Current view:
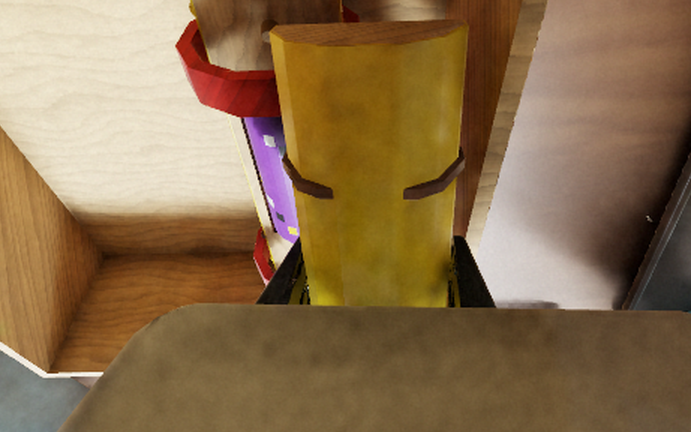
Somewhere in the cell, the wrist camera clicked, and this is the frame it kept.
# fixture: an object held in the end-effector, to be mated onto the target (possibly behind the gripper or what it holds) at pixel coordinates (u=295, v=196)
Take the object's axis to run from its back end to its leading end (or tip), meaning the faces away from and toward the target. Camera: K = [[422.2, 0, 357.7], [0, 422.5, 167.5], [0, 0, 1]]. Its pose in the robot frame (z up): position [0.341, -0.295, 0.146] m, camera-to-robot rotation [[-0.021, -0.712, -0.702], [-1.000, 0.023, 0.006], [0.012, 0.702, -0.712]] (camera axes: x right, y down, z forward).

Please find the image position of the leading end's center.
(377, 272)

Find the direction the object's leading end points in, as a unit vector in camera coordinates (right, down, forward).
[0.08, -0.51, 0.86]

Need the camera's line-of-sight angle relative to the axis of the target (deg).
49 degrees

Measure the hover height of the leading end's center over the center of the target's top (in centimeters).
3.23 cm

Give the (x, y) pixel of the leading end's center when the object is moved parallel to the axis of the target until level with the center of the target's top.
(373, 194)

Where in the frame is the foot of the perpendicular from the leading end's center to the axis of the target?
(285, 274)

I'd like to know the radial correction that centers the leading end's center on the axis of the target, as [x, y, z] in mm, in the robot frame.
[0.3, 28.5, 0.0]

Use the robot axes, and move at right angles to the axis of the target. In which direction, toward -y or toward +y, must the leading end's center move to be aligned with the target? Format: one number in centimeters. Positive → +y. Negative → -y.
2.85

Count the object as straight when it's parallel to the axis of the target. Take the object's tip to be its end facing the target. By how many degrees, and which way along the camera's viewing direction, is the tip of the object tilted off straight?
14° away from the camera

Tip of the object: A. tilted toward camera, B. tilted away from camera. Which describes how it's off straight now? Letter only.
B

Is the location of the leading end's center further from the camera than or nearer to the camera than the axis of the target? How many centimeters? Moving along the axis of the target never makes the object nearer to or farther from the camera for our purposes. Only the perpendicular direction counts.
Nearer, 0.21 cm

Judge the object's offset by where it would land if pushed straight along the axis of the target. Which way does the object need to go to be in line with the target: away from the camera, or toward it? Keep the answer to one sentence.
It needs to go away from the camera.

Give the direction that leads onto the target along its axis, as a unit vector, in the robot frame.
[0.00, 0.00, -1.00]

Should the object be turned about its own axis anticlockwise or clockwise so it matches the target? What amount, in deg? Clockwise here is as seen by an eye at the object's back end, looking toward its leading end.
Clockwise, 1 degree

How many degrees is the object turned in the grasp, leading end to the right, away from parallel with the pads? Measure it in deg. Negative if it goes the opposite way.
0

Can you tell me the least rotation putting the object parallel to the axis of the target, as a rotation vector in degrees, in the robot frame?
[5, -14, 0]

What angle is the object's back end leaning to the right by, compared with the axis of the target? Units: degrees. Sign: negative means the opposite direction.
-6

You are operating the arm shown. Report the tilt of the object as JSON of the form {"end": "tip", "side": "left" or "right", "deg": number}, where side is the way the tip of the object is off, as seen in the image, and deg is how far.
{"end": "tip", "side": "right", "deg": 6}

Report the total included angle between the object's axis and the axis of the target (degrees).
15 degrees
